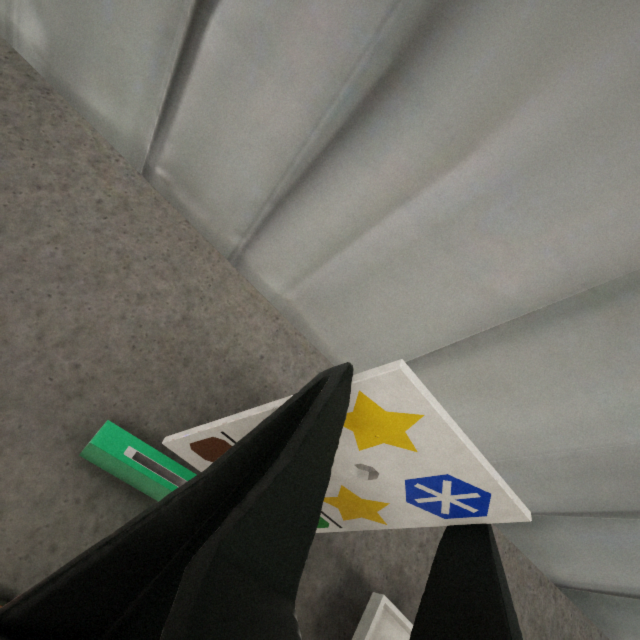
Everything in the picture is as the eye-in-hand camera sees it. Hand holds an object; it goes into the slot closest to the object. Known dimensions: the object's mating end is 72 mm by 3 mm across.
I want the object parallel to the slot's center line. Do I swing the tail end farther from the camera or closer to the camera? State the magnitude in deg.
15° closer

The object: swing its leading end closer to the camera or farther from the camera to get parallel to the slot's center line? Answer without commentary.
farther

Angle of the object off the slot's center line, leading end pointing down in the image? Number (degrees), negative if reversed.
0

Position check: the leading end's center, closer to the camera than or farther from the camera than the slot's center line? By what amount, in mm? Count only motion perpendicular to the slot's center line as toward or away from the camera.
0 mm

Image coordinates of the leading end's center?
(230, 489)

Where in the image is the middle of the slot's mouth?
(200, 494)

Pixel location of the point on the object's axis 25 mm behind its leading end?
(272, 482)

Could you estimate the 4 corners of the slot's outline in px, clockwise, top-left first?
(136, 451), (262, 527), (258, 534), (131, 458)

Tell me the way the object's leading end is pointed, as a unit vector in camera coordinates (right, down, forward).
[-0.74, 0.34, 0.58]

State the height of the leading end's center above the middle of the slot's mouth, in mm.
38

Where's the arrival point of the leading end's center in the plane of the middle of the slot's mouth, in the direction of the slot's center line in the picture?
(200, 494)
